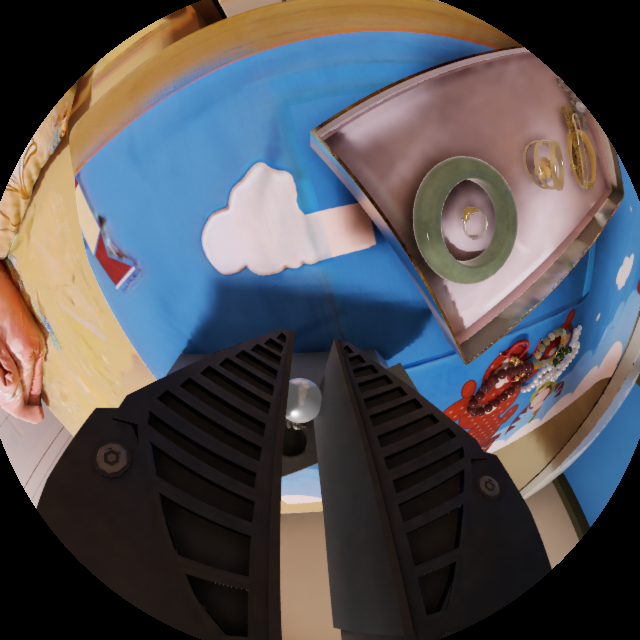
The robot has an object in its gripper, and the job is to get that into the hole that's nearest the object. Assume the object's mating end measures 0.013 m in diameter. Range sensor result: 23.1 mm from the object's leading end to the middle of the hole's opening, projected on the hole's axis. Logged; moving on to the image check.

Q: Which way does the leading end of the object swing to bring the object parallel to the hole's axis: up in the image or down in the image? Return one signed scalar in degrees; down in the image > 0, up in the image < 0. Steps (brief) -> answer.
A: Leading end at (294, 426)
20 mm back along its center line: (302, 389)
If it were straight, that would be at (298, 411)
The difference has a component of 23.0 px up in the image
At about 3.38 px/mm, that's 23.0 / 3.38 = 6.8 mm
Its rear end leans asin(6.8 / 20) = 20° that way, so its leading end points down in the image
Final answer: -20

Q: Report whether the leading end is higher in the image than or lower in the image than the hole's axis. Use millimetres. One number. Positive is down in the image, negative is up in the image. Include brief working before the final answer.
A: Leading end at (294, 426), hole at (289, 437)
Gap along the axis ≈ 23.1 mm
Pushed straight in, it lands at (290, 438)
Its miss has a component of 0.7 px down in the image
Scale that way ≈ 2.19 px/mm
Offset = 0.7 / 2.19 = 0.3 mm
Final answer: 0.3

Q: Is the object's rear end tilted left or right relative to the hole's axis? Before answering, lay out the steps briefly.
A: Leading end at (294, 426)
20 mm back along its center line: (302, 389)
If it were straight, that would be at (298, 411)
The difference has a component of 3.3 px right
At about 3.64 px/mm, that's 3.3 / 3.64 = 0.9 mm
Its rear end leans asin(0.9 / 20) = 3° that way, so its leading end points left
Final answer: Right
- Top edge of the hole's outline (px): (290, 418)
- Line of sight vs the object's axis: 33°
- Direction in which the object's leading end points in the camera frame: [-0.19, 0.84, 0.50]
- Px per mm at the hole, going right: 2.3
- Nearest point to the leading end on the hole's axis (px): (292, 425)
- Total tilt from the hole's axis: 20°
